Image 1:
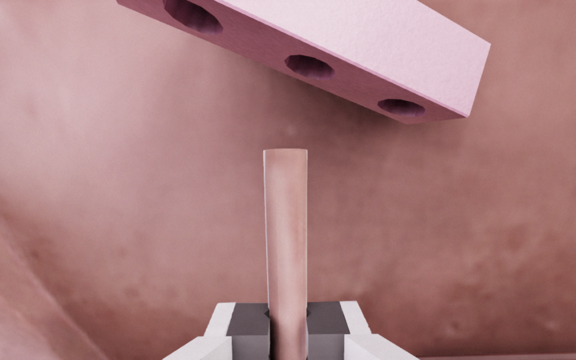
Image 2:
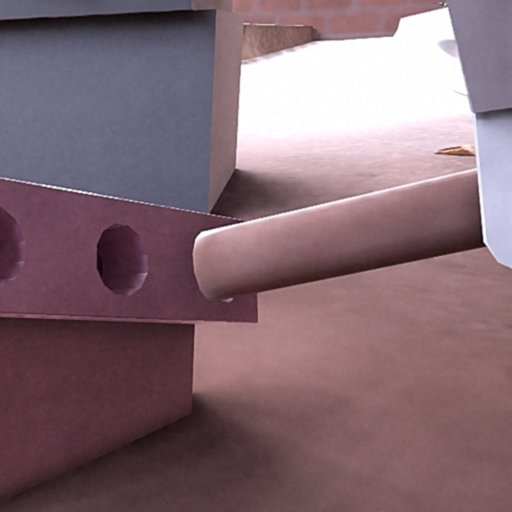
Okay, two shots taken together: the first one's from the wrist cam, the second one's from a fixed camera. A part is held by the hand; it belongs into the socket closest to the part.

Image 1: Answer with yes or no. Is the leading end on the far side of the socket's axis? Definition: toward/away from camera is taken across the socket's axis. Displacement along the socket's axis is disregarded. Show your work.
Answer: Image 1: leading end at (285, 150), socket at (309, 68)
Image 2: leading end at (208, 266), socket at (122, 259)
Let g be the gap along the axis, d the offset away from image 1's camera, and s the offset to the right in image 1
s ≈ 0.0 mm
In image 1 it looks 21.5 mm out along the axis: 0.94 g + 0.34 d = 21.5
In image 2 it looks 3.3 mm across the axis (down is positive): 1.0 d - 0.1 s = 3.3
Solving: g = 21.7 mm, d = 3.3 mm
Final answer: Yes
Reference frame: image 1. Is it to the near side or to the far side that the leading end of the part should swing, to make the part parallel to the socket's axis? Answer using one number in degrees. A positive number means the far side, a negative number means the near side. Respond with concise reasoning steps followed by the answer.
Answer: If it were straight, the part would be seen about 85° from end-on
It's seen about 86° from end-on
Its rear end leans 86 - 85 = 1° to the far side, so its leading end points to the near side
Final answer: 1
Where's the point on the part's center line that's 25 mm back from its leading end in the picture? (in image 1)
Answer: (286, 243)
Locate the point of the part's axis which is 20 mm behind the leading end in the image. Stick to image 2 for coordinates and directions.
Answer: (329, 248)
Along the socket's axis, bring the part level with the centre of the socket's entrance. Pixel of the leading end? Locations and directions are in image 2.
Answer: (126, 275)
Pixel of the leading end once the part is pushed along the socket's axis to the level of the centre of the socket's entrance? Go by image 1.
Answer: (308, 72)
